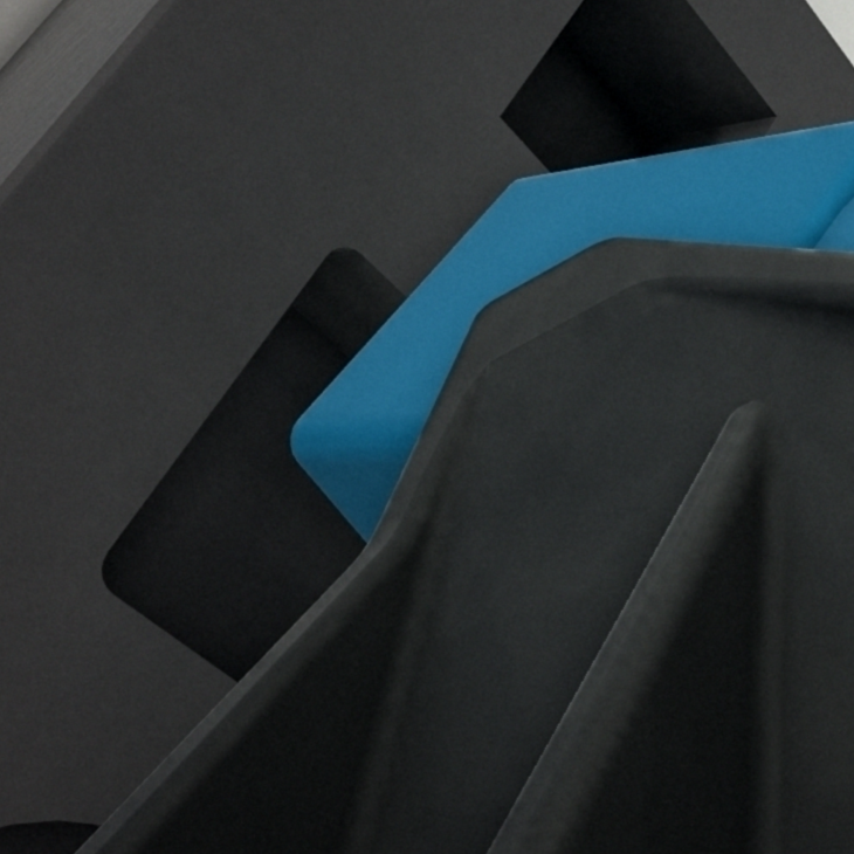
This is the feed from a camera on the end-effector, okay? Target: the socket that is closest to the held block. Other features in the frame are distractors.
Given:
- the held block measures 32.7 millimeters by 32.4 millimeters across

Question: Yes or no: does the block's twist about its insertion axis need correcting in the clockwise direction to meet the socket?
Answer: No

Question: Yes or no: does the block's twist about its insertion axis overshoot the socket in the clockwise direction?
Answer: Yes

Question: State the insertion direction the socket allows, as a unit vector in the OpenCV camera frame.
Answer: [-0.65, -0.04, 0.76]

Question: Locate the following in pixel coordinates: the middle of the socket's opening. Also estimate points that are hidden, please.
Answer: (374, 524)

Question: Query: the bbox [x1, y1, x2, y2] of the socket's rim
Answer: [88, 235, 600, 801]

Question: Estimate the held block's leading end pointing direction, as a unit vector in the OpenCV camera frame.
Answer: [-0.72, 0.00, 0.70]

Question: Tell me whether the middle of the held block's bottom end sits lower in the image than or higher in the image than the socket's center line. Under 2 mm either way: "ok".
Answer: Higher

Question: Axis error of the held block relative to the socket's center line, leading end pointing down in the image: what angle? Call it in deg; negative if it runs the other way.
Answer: 2.7

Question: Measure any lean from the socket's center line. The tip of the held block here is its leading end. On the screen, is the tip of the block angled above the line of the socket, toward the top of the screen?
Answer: No

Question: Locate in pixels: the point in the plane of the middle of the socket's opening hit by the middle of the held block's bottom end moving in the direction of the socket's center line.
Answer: (377, 440)

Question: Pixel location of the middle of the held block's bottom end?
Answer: (522, 447)

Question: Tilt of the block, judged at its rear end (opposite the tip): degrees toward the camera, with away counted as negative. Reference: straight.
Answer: -4.9°

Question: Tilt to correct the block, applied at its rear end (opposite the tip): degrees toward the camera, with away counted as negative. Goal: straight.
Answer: 4.9°
